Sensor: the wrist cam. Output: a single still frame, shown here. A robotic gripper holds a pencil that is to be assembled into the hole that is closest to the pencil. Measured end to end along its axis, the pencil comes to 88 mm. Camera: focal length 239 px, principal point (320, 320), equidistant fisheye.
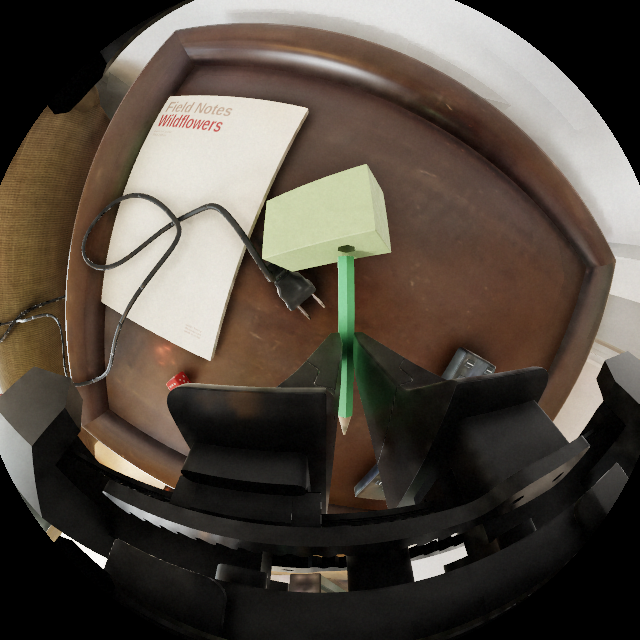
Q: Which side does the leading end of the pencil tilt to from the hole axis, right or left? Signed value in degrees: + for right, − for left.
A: 1
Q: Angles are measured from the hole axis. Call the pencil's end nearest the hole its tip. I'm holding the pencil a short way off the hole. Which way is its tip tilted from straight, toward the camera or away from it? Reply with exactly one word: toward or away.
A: toward
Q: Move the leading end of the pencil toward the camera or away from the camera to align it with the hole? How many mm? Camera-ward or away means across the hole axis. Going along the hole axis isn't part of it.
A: Toward, 3 mm
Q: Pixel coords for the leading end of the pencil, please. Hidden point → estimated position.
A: (345, 256)
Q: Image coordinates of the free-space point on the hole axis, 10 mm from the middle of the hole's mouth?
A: (347, 270)
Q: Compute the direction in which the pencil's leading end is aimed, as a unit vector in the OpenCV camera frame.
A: [-0.01, -0.99, -0.12]
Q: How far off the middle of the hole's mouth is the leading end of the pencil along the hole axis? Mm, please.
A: 2 mm
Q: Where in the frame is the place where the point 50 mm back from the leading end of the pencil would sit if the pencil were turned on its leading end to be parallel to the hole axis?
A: (348, 372)
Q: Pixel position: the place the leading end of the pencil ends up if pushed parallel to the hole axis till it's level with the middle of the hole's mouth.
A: (345, 251)
